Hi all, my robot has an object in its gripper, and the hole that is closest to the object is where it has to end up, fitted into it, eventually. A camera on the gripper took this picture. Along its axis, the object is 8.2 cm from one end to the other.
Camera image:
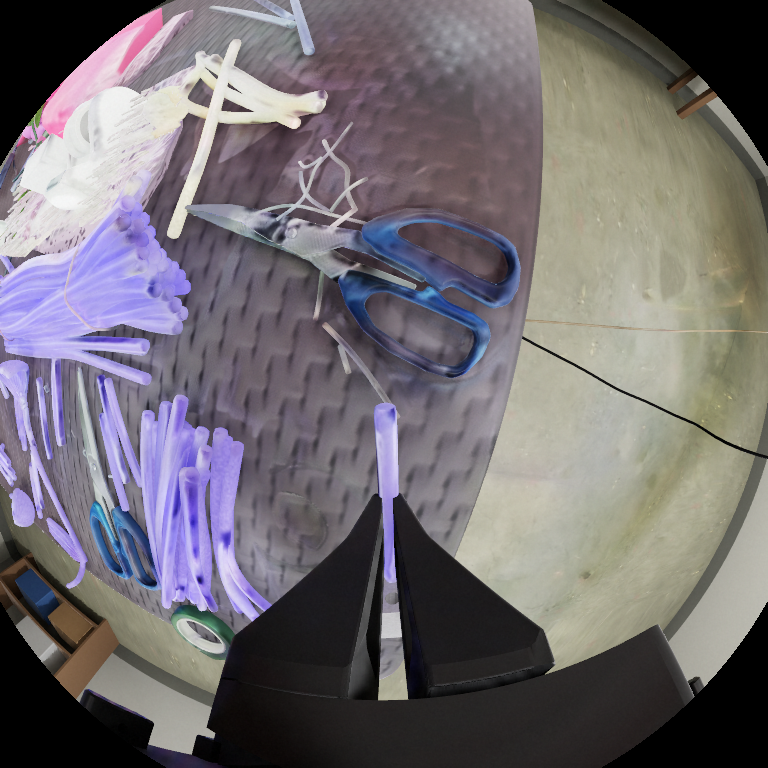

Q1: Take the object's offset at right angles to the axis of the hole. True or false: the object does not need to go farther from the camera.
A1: False

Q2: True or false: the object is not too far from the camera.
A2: True
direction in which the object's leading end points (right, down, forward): [0.04, 0.96, 0.28]
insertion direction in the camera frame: [0.03, 0.94, 0.35]
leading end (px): (392, 578)
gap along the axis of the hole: 30.2 mm
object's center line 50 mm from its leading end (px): (388, 491)
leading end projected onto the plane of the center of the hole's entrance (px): (392, 608)

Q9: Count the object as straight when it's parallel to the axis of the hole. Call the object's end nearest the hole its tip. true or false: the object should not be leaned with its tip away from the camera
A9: false

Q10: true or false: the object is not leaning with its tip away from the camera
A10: true
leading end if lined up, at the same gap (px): (392, 567)
